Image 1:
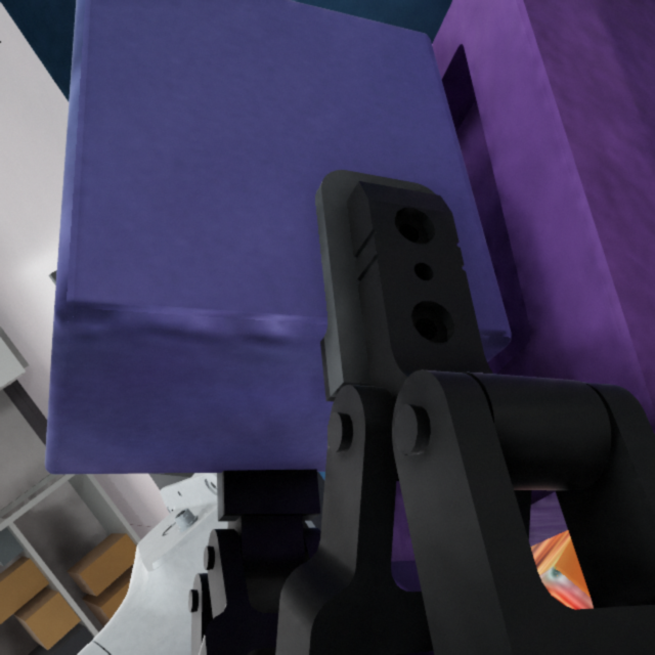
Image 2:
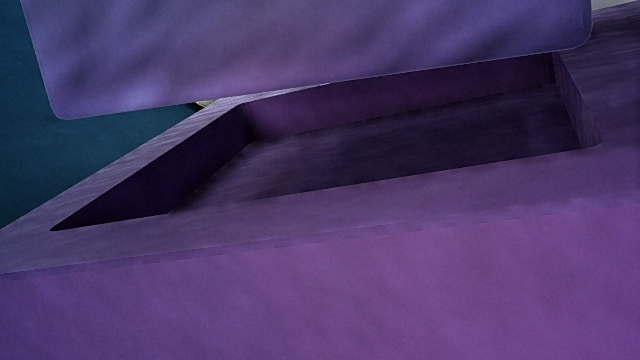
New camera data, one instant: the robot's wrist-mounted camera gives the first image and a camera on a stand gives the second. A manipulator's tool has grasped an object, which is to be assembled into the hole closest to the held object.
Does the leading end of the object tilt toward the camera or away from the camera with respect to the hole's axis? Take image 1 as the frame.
Away
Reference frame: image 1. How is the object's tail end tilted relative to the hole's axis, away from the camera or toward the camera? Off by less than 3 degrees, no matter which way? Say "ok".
Toward
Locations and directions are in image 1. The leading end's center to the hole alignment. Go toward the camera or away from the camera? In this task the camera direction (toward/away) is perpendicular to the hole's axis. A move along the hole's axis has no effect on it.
Away
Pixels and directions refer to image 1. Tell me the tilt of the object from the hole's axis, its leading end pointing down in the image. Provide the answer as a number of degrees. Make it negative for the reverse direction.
-0.5
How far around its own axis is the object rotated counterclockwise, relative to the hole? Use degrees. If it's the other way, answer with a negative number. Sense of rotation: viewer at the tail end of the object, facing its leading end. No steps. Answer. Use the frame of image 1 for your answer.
-1.2
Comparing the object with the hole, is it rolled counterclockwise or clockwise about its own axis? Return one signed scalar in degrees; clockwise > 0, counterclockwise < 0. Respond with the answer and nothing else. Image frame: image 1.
+1.2
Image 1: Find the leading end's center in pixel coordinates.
[392, 270]
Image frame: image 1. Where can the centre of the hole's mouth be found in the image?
[420, 274]
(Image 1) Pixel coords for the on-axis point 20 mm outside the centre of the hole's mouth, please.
[338, 264]
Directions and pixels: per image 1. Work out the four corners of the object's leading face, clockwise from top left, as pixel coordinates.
[435, 34], [521, 343], [355, 472], [320, 229]
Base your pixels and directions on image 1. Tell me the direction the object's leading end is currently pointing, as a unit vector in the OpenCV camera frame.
[0.93, 0.06, 0.37]
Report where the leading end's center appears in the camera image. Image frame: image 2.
[348, 60]
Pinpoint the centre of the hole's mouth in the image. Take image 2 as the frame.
[342, 115]
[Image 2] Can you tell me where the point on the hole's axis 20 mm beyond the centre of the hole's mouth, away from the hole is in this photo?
[312, 3]
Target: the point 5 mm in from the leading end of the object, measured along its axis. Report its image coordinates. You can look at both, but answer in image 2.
[344, 32]
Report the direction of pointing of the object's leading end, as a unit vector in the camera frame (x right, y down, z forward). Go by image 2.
[0.17, 0.95, 0.26]
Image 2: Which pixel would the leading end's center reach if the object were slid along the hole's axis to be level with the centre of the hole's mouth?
[360, 107]
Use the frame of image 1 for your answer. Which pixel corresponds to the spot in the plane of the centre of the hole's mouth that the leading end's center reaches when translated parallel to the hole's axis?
[427, 274]
